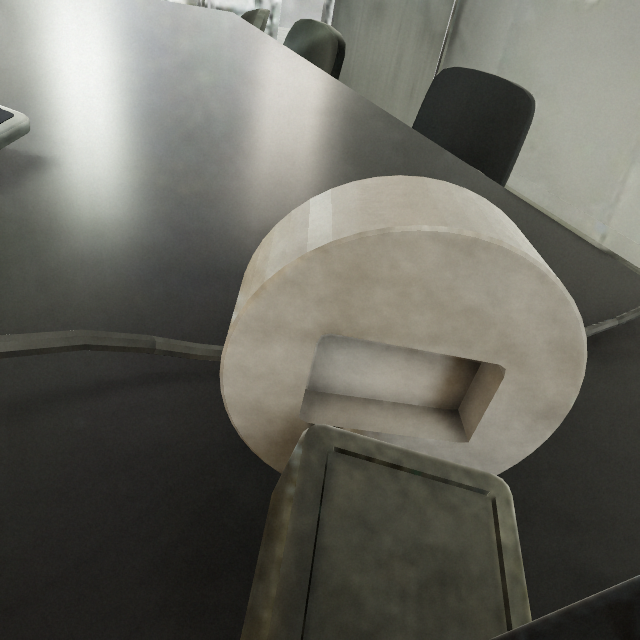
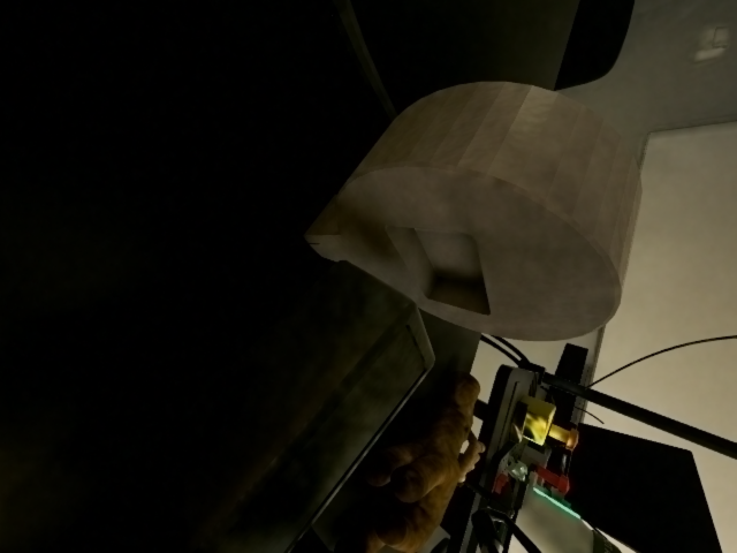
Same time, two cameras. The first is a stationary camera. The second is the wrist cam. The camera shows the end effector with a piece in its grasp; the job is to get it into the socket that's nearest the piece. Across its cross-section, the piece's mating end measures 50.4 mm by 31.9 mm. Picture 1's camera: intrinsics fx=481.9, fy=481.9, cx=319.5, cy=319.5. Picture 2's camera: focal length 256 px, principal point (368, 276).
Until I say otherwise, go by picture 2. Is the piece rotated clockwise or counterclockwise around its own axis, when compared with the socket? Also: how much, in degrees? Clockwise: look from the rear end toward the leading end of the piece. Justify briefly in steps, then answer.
Across its leading end, its midline runs from (368, 294) to (431, 335)
Matched to the socket, that would run from (369, 296) to (430, 332)
So it's rolled about 6° clockwise
=> 6 degrees clockwise
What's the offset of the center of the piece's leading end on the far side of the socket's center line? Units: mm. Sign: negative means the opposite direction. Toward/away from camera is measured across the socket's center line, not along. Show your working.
Picture 2: leading end at (396, 312), socket at (442, 274)
Picture 1: leading end at (387, 475), socket at (399, 393)
Let g be the gap along the axis, d the offset away from picture 2's camera, and s the offset to the right in picture 2
s ≈ -8.5 mm
In picture 2 it looks 19.4 mm out along the axis: 0.89 g + 0.46 d + 0.02 s = 19.4
In picture 1 it looks -6.4 mm across the axis (right is positive): 0.58 d + 0.81 s = -6.4
Solving: g = 21.6 mm, d = 0.8 mm
=> +0.8
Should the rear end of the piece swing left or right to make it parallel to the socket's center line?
right
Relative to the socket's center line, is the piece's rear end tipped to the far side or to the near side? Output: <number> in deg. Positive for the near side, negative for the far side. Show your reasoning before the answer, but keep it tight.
If it were straight, the piece would be seen about 75° from end-on
It's seen about 76° from end-on
Its rear end leans 76 - 75 = 1° to the far side, so its leading end points to the near side
=> -1
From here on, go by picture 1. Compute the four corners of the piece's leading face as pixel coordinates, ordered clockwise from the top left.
(312, 416), (509, 471), (447, 522), (280, 478)
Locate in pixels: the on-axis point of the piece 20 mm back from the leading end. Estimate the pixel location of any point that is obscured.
(385, 560)
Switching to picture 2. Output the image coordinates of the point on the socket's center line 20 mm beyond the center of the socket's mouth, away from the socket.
(419, 319)
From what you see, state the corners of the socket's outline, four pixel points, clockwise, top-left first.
(382, 225), (474, 233), (494, 317), (425, 298)
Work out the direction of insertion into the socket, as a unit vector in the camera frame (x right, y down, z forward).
[0.50, -0.80, 0.33]
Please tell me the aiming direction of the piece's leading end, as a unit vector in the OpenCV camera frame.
[0.66, -0.70, 0.27]
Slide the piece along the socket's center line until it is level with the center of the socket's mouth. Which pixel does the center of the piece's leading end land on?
(422, 265)
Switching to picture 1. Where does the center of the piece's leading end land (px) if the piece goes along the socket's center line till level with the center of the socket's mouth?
(379, 411)
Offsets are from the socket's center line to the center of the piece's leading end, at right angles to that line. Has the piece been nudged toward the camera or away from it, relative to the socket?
Away from it
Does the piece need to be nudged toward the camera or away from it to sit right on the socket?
Toward it
